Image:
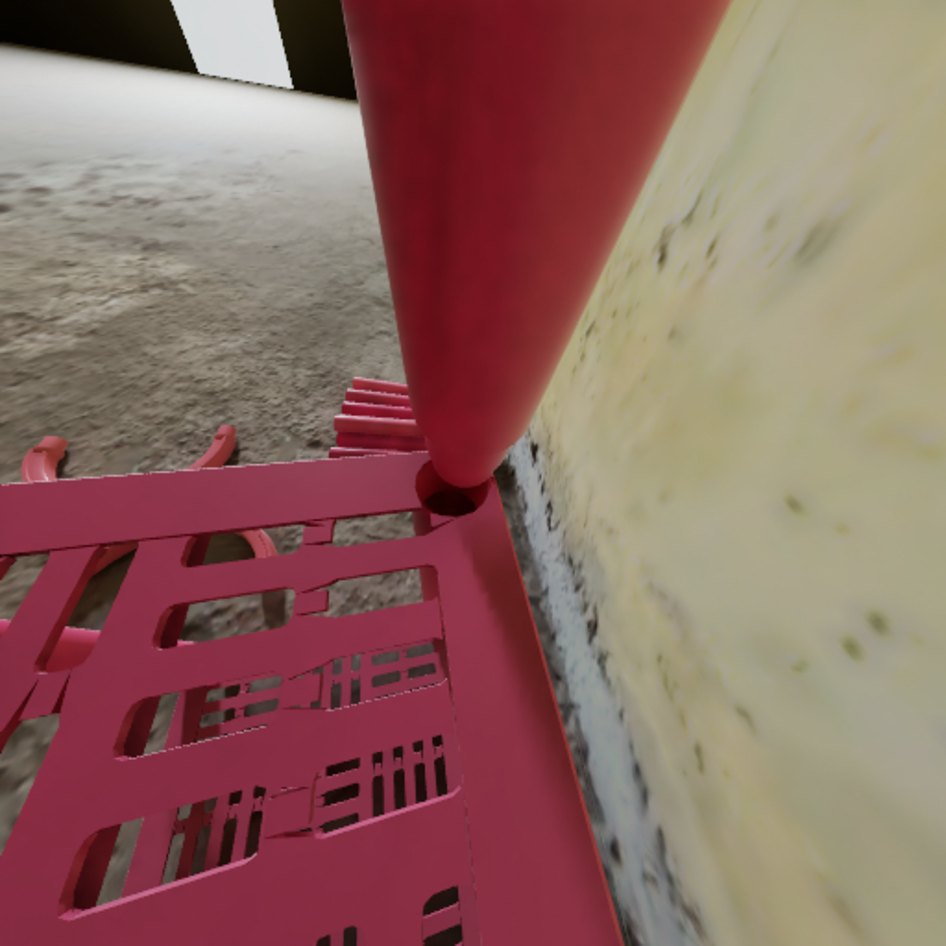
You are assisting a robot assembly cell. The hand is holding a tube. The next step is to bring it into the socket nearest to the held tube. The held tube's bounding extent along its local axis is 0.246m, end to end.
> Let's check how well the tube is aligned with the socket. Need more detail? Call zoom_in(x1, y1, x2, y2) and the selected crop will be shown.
zoom_in(170, 120, 670, 620)
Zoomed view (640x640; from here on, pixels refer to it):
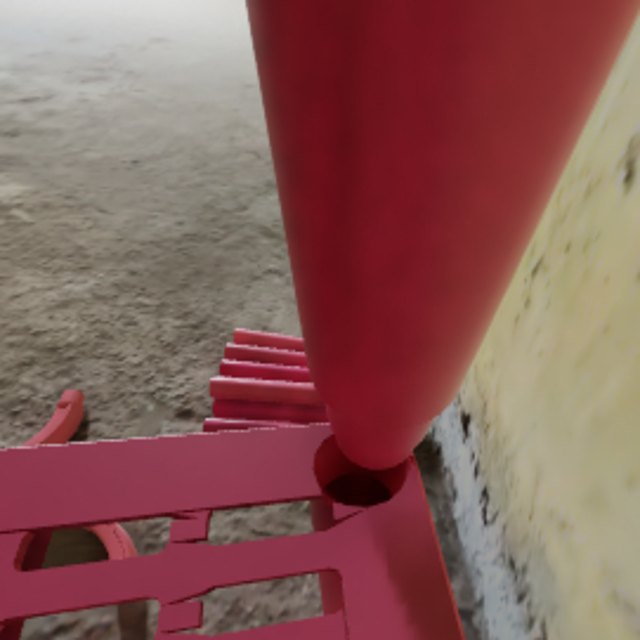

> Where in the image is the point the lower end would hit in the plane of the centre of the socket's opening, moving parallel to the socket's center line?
(373, 449)

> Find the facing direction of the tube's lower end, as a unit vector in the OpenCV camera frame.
[-0.09, 0.41, 0.91]

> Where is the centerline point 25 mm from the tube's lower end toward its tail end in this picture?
(387, 358)

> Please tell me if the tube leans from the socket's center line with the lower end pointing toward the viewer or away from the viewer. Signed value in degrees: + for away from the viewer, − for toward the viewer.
+10

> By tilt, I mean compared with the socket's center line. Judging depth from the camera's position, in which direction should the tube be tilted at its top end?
Away from the camera's position

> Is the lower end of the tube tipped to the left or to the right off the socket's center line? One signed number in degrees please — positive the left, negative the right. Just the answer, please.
-1

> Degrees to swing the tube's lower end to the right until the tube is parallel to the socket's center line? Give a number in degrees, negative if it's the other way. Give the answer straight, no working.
-1

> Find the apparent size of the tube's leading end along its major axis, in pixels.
83 px

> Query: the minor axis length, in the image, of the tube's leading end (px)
73 px

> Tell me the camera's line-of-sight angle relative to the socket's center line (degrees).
32 deg

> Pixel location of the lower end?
(376, 431)

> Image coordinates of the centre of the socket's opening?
(361, 464)

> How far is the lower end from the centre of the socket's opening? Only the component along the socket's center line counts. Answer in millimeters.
7 mm

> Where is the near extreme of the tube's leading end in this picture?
(372, 469)

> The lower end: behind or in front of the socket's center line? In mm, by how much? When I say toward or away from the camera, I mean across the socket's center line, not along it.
Behind, 5 mm

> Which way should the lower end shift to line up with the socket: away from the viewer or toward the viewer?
Toward

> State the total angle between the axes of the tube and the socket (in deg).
10 deg
